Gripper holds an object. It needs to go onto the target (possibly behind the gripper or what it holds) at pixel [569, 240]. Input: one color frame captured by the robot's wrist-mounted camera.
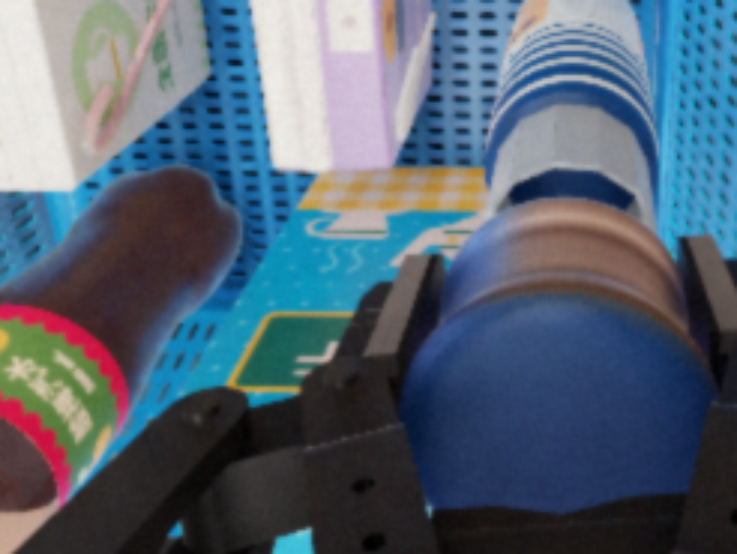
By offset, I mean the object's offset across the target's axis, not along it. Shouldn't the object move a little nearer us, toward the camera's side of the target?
No
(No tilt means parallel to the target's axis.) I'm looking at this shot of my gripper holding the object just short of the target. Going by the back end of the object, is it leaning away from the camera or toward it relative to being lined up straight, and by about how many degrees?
Toward the camera, 4.8°
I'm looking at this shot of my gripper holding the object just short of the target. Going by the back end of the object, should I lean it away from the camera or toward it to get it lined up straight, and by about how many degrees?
Away from the camera, 4.8°
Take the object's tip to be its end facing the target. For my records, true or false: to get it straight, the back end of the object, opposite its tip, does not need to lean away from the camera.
False
